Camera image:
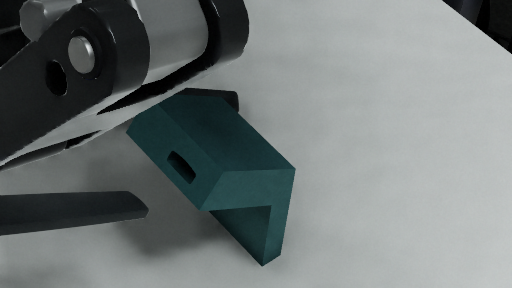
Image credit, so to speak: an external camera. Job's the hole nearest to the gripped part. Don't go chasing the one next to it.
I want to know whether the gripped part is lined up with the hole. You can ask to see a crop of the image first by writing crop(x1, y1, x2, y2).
crop(40, 98, 230, 288)
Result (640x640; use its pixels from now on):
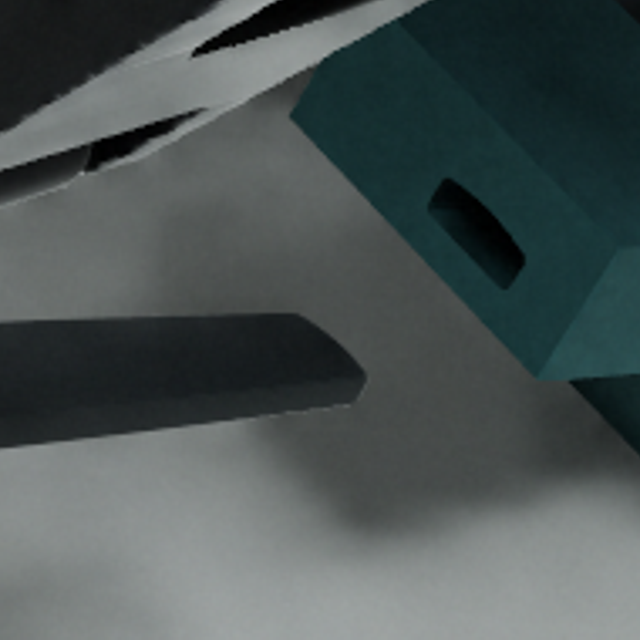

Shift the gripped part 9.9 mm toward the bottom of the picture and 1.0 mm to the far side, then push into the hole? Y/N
No. That move goes the wrong way. Roll the gripped part 7° clockwise, as seen from its rear end. Shift the gripped part 9.9 mm toward the top of the picture and 1.0 mm to the far side. Then push it straight in.
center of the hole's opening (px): [477, 231]
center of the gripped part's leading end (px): [335, 356]
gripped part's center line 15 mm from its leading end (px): [204, 365]
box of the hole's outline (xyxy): [429, 179, 523, 287]
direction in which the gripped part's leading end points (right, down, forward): [0.59, 0.00, 0.81]
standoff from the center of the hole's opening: 20.0 mm
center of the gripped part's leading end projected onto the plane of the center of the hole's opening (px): [492, 344]
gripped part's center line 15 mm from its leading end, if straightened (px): [205, 365]
